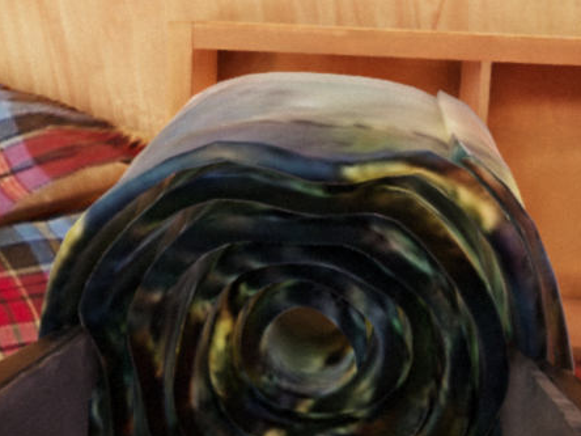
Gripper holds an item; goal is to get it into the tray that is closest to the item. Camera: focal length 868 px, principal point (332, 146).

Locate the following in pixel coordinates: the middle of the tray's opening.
(330, 197)
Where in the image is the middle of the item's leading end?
(326, 245)
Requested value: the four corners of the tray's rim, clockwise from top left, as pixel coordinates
(191, 46), (483, 59), (463, 342), (186, 328)
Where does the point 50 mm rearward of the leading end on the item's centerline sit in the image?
(309, 359)
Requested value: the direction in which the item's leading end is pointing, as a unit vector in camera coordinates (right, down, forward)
[0.05, -0.28, 0.96]
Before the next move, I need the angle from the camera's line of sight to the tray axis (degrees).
12°
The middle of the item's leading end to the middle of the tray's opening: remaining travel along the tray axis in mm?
Hard to tell from nearly end-on: roughly 30 to 55 mm. A look from the side would settle it.
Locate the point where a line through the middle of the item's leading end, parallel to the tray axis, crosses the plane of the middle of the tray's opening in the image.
(332, 197)
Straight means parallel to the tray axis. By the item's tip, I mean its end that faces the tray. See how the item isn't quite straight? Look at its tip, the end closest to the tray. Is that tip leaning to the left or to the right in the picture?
Right
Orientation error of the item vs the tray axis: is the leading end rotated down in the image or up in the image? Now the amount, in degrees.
Up, 8°
